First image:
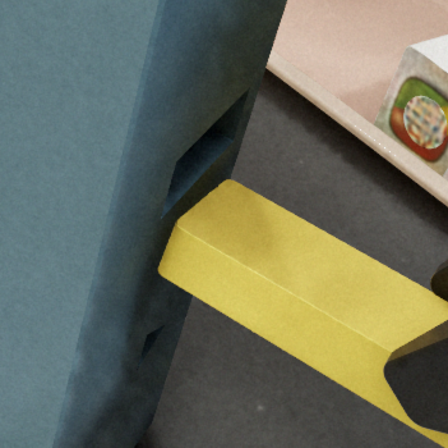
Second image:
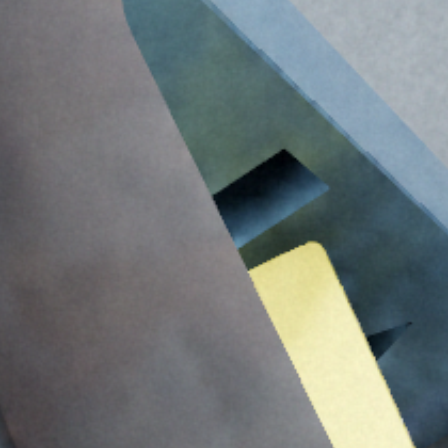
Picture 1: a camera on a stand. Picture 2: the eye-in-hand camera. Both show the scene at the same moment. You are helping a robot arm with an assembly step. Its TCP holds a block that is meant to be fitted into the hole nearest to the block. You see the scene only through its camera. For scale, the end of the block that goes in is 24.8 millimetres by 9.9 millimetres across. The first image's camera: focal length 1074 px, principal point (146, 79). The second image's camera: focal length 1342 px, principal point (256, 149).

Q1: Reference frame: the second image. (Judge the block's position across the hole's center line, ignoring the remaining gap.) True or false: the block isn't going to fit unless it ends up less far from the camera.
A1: True
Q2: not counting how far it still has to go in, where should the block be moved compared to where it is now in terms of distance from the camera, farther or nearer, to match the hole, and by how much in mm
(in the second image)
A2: nearer, 13 mm
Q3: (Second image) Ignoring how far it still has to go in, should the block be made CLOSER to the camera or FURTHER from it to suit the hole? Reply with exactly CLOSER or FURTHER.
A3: CLOSER
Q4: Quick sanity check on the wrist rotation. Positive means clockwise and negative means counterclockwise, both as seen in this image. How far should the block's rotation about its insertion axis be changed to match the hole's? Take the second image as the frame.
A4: -13.7°
